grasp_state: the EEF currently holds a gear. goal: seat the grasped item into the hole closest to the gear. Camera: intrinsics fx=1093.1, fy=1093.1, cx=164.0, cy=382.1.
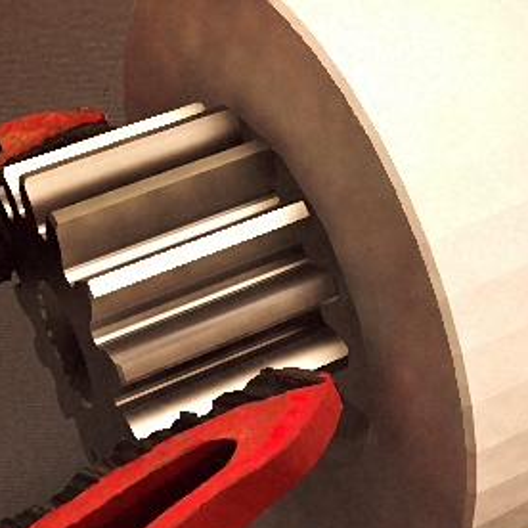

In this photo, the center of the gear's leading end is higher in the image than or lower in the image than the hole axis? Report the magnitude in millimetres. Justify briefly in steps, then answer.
Leading end at x=254, y=271, hole at x=263, y=294
Gap along the axis ≈ 0.8 mm
Pushed straight in, it lands at x=260, y=268
Its miss has a component of 25.1 px up in the image
Scale that way ≈ 8.1 px/mm
Offset = 25.1 / 8.1 = 3.1 mm
Answer: Higher, 3.1 mm

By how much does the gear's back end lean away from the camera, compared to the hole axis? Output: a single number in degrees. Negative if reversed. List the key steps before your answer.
If it were straight, the gear would be seen about 69° from end-on
It's seen about 68° from end-on
Its back end leans 69 - 68 = 1° towards the camera, so its leading end points away from the camera
Answer: -1

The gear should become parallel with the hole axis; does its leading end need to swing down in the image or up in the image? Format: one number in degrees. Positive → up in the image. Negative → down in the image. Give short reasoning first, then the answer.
Leading end at x=254, y=271
20 mm back along its center line: x=106, y=328
If it were straight, that would be at x=106, y=330
The difference has a component of 1.6 px up in the image
At about 8.52 px/mm, that's 1.6 / 8.52 = 0.2 mm
Its back end leans asin(0.2 / 20) = 1° that way, so its leading end points down in the image
Answer: 1

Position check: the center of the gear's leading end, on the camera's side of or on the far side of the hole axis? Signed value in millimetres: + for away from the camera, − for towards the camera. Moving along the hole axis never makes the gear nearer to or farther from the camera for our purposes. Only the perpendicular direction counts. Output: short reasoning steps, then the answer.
Leading end at x=254, y=271, hole at x=263, y=294
Gap along the axis ≈ 0.8 mm
Pushed straight in, it lands at x=260, y=268
Its miss has a component of 6.9 px towards the camera
Scale that way ≈ 2.93 px/mm
Offset = 6.9 / 2.93 = 2.4 mm
Answer: -2.4
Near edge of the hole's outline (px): x=341, y=265
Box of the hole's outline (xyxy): [177, 108, 369, 469]
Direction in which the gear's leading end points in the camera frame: [0.89, -0.37, 0.26]
